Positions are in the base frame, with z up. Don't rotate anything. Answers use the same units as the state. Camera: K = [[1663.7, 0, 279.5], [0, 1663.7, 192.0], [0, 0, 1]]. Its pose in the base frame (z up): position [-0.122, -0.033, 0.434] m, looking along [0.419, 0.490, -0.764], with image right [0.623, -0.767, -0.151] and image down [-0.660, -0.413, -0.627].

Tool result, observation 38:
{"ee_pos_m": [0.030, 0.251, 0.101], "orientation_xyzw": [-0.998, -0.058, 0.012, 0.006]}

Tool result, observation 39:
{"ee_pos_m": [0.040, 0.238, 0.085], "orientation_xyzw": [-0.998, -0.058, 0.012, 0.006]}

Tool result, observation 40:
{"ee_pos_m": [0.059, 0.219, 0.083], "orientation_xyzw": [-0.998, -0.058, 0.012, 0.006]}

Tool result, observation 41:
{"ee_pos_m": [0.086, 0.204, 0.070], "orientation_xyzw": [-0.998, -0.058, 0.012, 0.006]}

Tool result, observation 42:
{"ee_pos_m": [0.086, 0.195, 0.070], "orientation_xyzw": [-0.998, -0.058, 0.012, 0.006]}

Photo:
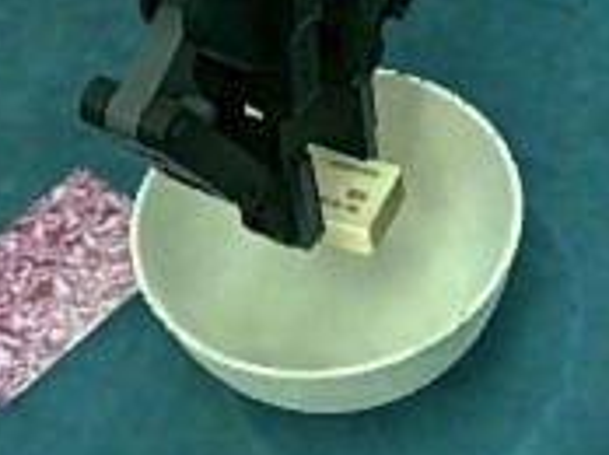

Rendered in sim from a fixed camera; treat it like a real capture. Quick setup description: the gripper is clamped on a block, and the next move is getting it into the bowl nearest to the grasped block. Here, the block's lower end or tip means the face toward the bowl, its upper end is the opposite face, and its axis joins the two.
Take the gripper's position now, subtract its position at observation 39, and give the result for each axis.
[0.046, -0.043, -0.015]
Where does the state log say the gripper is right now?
[0.086, 0.195, 0.070]
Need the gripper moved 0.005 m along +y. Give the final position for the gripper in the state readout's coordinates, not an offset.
[0.086, 0.200, 0.070]
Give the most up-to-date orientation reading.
[-0.998, -0.058, 0.012, 0.006]
